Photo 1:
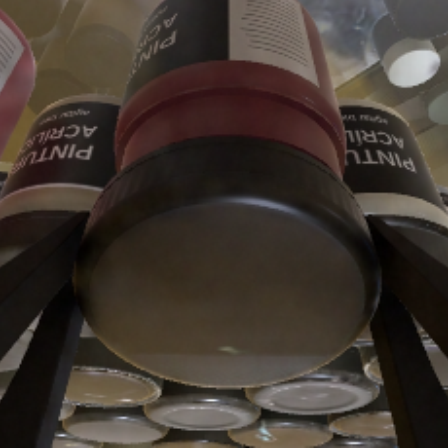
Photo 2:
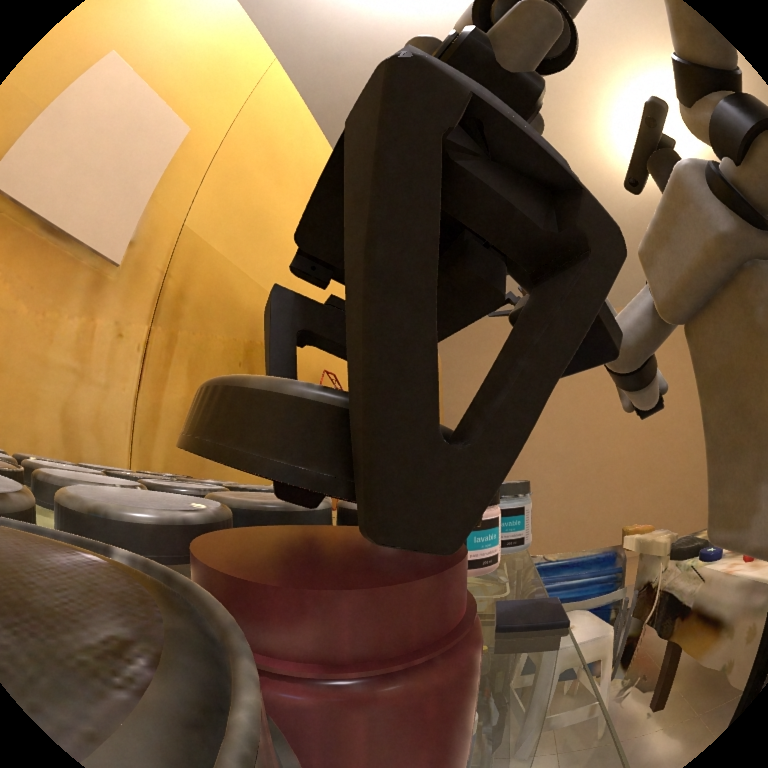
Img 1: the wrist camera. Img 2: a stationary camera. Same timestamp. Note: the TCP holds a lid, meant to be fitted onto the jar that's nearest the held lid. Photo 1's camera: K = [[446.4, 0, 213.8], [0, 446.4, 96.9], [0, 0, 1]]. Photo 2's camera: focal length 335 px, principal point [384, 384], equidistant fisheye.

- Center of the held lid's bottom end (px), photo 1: [225, 252]
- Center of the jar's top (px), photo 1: [229, 211]
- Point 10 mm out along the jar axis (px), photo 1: [229, 246]
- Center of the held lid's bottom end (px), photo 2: [325, 495]
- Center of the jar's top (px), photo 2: [328, 545]
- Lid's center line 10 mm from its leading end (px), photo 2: [336, 454]
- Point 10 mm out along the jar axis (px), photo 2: [328, 502]
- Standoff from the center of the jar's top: 12 mm
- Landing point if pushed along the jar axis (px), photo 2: [325, 544]
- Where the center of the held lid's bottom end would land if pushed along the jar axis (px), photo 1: [226, 212]
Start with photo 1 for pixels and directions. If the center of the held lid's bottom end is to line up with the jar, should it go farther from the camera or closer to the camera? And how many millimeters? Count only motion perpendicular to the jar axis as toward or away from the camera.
0 mm
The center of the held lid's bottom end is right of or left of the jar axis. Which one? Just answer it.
Left
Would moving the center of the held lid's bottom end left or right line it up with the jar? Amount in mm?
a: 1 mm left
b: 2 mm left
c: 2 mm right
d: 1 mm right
d
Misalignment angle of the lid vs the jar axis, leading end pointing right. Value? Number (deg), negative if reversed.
0
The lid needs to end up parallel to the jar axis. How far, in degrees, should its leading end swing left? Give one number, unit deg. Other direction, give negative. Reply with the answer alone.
0
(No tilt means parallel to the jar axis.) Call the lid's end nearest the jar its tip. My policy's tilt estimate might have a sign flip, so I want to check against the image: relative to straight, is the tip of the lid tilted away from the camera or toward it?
The tip is tilted away from the camera.
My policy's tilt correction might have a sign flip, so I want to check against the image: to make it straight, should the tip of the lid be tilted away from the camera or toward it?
The tip should be tilted toward the camera.
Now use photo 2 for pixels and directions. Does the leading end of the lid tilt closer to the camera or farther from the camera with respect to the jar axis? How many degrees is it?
4 degrees closer
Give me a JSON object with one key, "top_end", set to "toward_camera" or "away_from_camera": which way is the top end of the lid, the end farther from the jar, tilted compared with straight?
{"top_end": "away_from_camera"}
